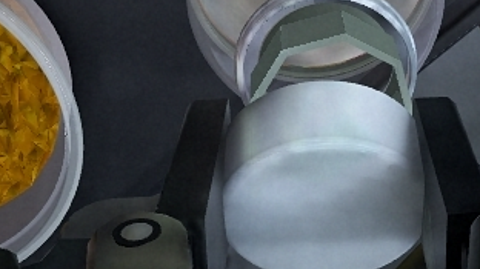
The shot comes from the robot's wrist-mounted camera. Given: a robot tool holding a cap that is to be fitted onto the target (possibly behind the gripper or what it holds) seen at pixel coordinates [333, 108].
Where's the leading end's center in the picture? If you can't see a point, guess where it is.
(321, 154)

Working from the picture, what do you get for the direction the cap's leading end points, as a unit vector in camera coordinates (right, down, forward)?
[-0.05, -0.63, 0.77]

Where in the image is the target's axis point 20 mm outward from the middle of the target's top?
(342, 172)

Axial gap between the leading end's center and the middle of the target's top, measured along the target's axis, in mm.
7.6 mm

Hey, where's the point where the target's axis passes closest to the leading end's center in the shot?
(336, 130)

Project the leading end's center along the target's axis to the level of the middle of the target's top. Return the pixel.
(319, 131)

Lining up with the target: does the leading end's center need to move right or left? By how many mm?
Right, 2.9 mm

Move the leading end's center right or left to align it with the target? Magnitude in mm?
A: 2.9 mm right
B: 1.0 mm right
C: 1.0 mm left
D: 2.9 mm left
A

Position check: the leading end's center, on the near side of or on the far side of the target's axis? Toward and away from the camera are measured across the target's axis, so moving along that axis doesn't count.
Far side

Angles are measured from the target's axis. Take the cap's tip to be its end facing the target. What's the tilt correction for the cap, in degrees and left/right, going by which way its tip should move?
2° left

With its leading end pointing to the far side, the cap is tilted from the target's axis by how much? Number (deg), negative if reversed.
-15

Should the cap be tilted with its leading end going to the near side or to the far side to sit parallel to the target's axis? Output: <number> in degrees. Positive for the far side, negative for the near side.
15
